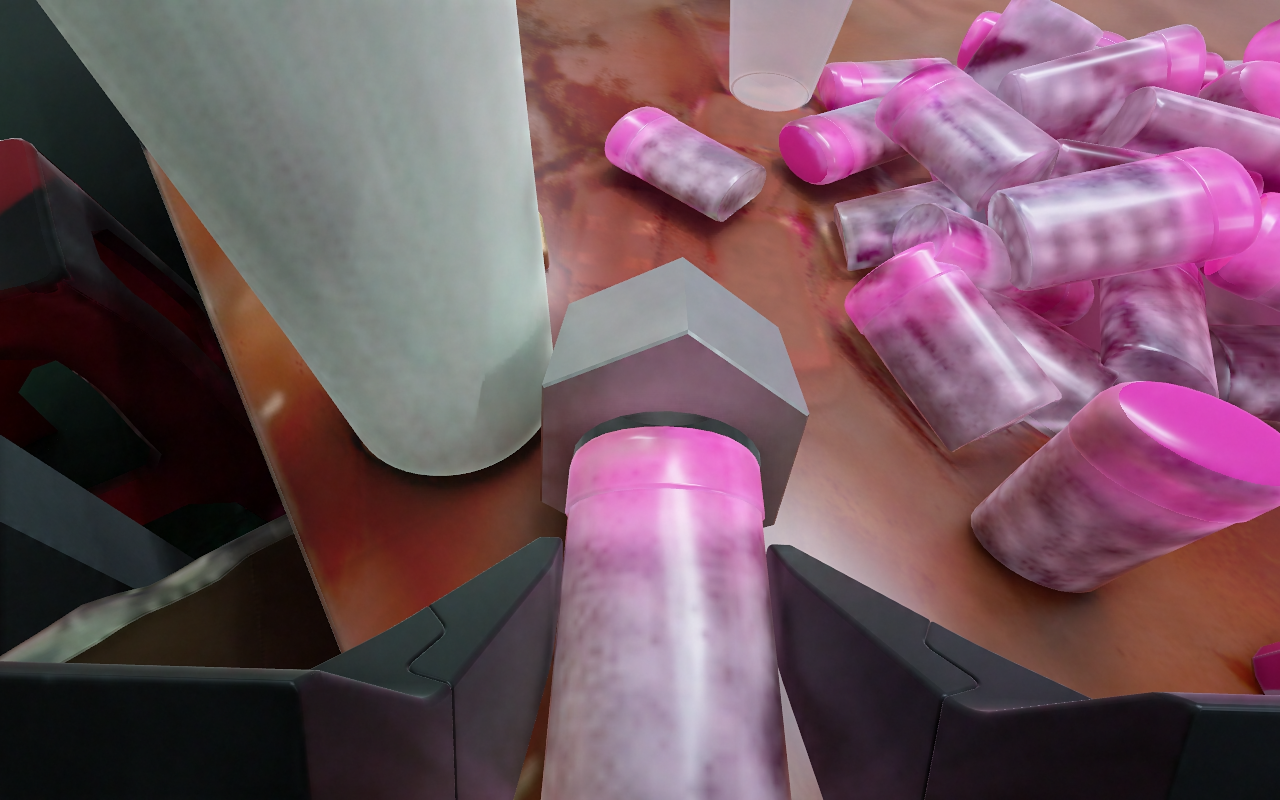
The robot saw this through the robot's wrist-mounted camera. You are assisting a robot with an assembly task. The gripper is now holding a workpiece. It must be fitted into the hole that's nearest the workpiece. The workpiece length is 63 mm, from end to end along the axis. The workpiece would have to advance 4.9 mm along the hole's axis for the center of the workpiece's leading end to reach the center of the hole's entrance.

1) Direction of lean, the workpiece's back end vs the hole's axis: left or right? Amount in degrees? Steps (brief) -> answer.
Leading end at [664, 449]
50 mm back along its center line: [666, 729]
If it were straight, that would be at [664, 682]
The difference has a component of 1.7 px right
At about 7.05 px/mm, that's 1.7 / 7.05 = 0.2 mm
Its back end leans asin(0.2 / 50) = 0° that way
So: 0 deg
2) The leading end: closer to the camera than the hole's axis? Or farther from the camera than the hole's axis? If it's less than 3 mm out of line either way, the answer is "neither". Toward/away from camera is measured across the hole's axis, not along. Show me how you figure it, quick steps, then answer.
Leading end at [664, 449], hole at [666, 461]
Gap along the axis ≈ 4.9 mm
Pushed straight in, it lands at [664, 435]
Its miss has a component of 26.4 px closer to the camera
Scale that way ≈ 3.73 px/mm
Offset = 26.4 / 3.73 = 7.1 mm
So: Closer
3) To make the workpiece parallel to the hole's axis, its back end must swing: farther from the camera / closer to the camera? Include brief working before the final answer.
If it were straight, the workpiece would be seen about 38° from end-on
It's seen about 58° from end-on
Its back end leans 58 - 38 = 20° farther from the camera, so its leading end points closer to the camera
So: Closer
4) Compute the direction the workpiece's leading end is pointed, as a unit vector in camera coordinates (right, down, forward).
[0.02, -0.80, 0.59]
